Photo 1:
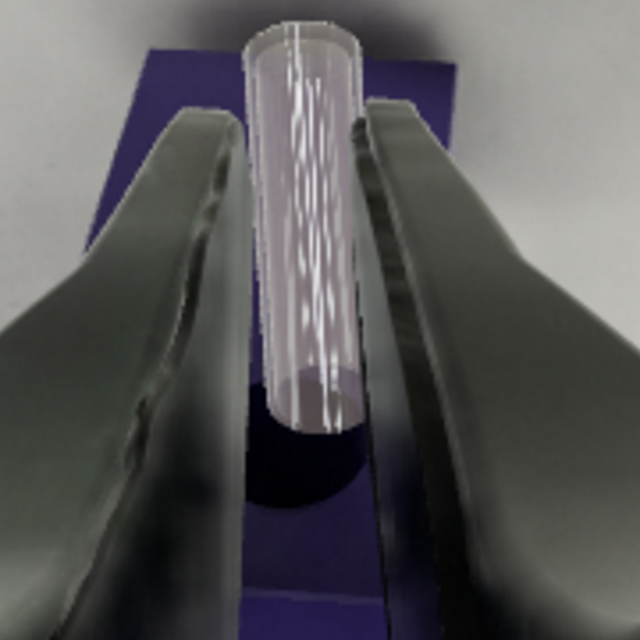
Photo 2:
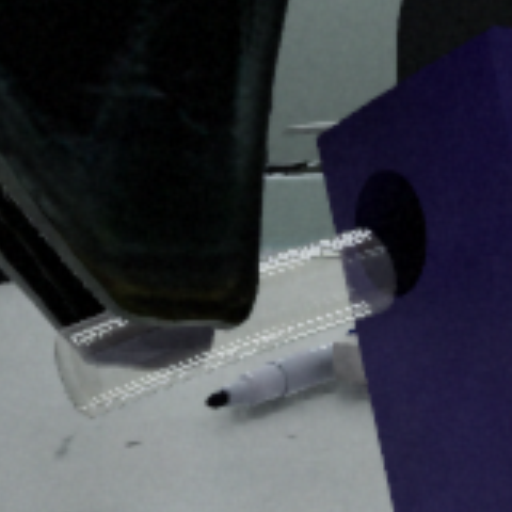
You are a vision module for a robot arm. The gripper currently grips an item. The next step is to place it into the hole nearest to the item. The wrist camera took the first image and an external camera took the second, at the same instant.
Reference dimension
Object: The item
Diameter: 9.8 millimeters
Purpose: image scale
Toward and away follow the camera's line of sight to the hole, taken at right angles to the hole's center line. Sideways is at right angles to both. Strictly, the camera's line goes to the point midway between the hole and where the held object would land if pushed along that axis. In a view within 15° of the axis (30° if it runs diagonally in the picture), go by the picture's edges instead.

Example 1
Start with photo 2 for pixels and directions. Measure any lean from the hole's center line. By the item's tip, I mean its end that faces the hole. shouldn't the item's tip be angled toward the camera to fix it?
yes
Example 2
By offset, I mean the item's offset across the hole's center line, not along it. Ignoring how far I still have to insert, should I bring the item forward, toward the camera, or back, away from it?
I should bring it forward.
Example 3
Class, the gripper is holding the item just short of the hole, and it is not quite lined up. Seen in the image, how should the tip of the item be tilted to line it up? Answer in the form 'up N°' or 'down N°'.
down 8°
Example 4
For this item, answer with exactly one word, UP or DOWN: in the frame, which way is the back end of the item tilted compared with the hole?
DOWN
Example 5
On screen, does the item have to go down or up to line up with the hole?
Up
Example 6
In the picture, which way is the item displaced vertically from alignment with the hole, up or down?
Down
